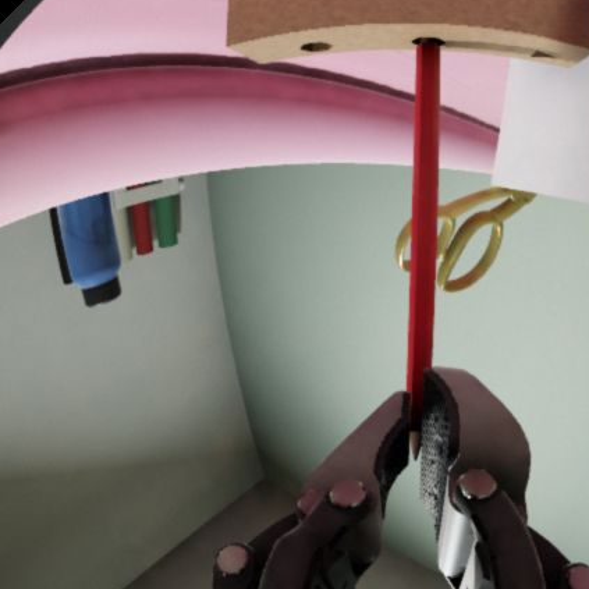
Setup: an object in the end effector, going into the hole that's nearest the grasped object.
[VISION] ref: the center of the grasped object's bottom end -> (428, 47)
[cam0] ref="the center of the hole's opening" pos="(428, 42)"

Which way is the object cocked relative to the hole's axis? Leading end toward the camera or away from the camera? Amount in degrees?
18 degrees away
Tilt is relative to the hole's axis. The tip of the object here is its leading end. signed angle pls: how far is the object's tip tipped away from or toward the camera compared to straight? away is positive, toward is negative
+18°
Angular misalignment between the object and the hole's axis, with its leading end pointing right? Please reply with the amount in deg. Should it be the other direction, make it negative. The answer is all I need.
0
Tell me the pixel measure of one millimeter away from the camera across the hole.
0.8
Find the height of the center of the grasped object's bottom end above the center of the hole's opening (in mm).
1.8
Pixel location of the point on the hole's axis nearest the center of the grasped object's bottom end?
(428, 46)
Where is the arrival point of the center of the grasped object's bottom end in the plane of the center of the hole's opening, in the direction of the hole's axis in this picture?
(428, 43)
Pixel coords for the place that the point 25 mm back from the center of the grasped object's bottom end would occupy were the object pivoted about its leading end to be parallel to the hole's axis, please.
(426, 106)
